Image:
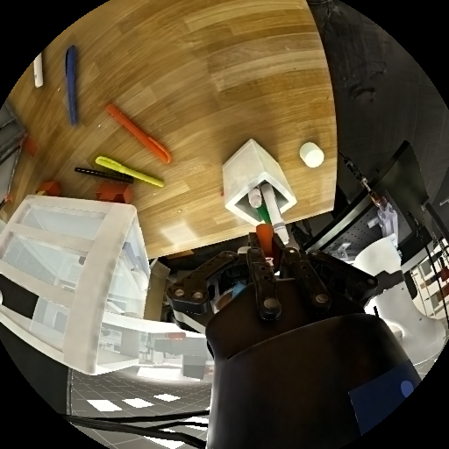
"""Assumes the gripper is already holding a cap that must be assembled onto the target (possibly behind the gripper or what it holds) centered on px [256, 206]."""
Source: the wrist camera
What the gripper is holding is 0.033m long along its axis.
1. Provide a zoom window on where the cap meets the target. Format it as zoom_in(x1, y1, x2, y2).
zoom_in(200, 190, 300, 290)
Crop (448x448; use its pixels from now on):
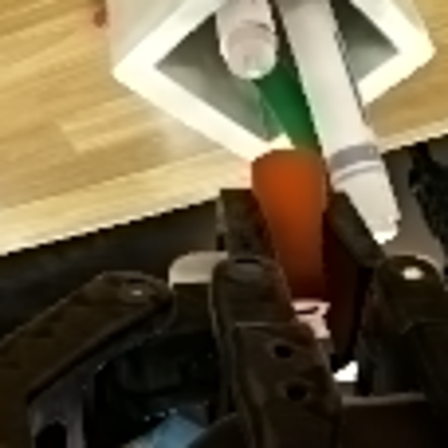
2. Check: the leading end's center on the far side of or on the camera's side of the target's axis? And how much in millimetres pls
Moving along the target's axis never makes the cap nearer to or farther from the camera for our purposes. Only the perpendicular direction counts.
2.5 mm to the far side
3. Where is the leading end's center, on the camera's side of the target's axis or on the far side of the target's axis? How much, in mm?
2.5 mm to the far side
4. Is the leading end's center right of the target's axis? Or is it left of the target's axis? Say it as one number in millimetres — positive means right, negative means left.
2.5
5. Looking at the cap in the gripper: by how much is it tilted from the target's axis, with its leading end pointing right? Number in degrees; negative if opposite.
7
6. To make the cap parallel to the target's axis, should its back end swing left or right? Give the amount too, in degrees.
7° right
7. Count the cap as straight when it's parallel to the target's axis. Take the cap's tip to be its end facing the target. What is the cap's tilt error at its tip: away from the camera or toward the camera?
The tip is off by 12° toward the camera.
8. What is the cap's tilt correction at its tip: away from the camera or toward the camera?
The tip needs 12° away from the camera.
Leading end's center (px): (286, 163)
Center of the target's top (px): (254, 73)
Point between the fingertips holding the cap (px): (282, 229)
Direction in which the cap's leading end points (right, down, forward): [0.02, -0.89, 0.45]
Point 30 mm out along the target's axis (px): (276, 171)
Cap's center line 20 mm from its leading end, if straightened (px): (303, 239)
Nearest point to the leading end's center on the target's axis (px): (273, 159)
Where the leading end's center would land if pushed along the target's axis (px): (266, 78)
